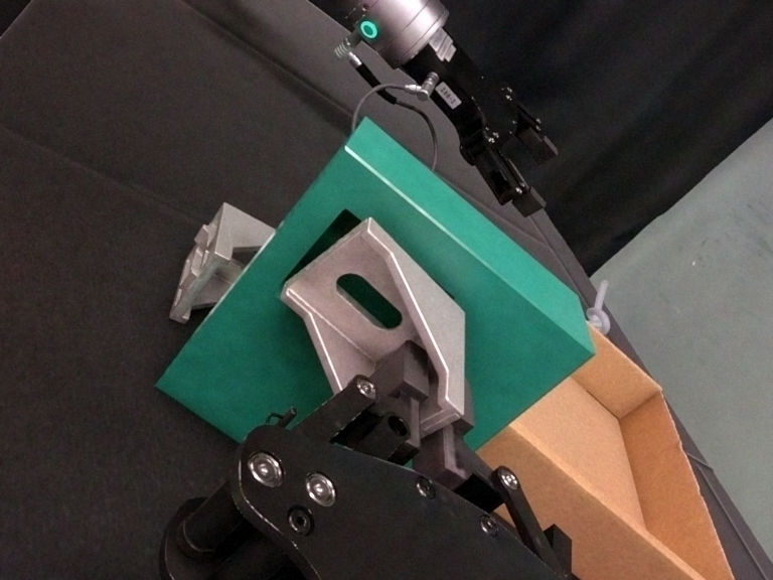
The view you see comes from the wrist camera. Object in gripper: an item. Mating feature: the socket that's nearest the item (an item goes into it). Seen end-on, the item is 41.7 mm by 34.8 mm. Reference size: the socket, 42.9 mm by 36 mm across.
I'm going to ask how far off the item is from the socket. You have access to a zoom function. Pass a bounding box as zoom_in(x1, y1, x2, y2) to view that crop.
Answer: zoom_in(210, 110, 580, 480)
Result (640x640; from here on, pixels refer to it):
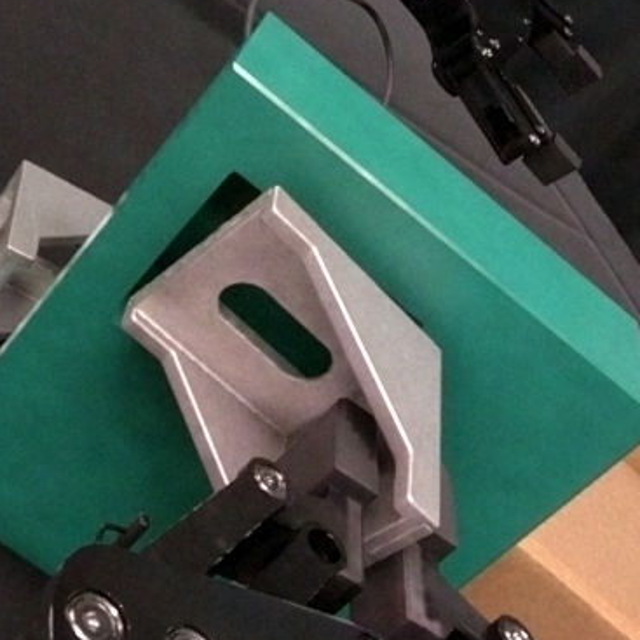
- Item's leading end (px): (289, 318)
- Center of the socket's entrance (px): (268, 324)
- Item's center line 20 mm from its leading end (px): (271, 397)
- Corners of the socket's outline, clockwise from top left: (232, 168), (436, 331), (300, 461), (106, 318)
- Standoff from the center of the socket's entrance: 3.2 mm
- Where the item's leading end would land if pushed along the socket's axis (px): (291, 310)
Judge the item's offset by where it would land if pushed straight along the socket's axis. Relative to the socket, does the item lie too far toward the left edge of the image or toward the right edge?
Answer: It lies too far toward the right edge.
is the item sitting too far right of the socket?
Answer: yes
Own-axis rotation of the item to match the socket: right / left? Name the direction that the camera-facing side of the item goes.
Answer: Left
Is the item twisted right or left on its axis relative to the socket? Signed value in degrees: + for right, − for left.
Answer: 8
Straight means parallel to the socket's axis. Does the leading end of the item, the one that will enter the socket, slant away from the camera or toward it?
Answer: toward
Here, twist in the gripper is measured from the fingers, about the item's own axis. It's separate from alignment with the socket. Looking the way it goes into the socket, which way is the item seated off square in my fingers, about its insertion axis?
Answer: Clockwise
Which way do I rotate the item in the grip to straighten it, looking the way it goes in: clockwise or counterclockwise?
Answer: counterclockwise
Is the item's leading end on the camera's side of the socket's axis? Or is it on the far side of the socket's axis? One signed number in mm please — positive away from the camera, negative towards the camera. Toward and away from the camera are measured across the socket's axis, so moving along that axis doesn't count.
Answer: -3.9
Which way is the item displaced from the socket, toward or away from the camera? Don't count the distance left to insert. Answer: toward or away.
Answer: toward
